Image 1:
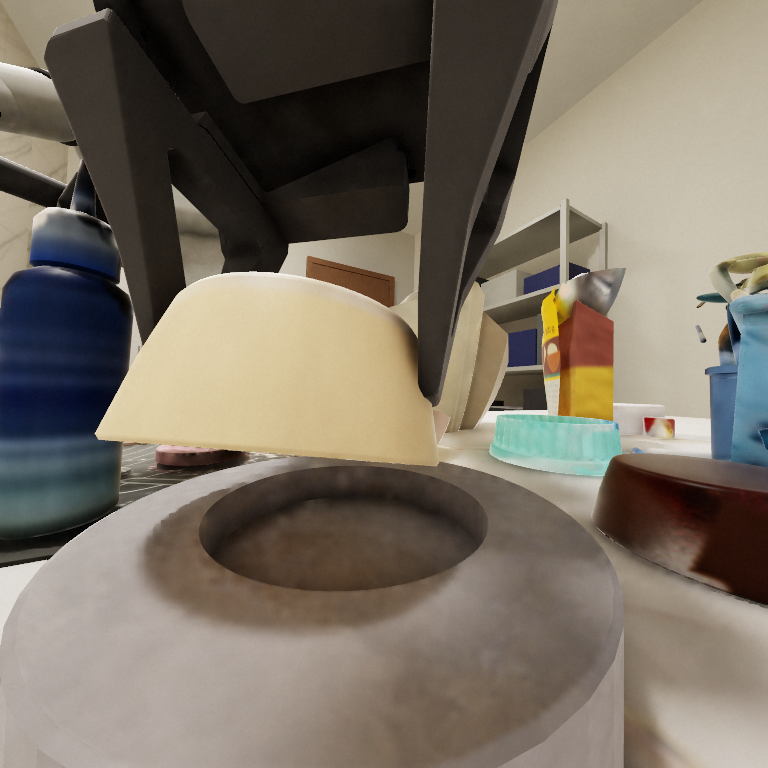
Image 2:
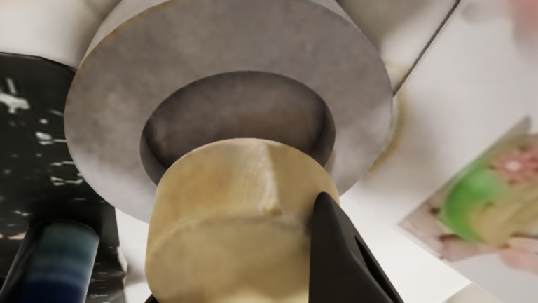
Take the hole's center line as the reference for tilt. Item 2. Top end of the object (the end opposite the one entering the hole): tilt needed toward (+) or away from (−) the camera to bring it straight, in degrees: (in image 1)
13°
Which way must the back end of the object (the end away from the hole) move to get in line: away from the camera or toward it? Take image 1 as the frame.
Toward it
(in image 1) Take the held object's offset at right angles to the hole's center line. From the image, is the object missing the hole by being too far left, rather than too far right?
Yes
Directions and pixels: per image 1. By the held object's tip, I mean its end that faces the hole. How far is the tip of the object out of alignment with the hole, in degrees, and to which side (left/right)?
6 degrees, left
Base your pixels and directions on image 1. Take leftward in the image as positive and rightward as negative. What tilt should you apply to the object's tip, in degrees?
-6°
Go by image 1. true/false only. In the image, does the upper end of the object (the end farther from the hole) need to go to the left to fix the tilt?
true
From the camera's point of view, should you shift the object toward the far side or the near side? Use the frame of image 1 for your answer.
The far side
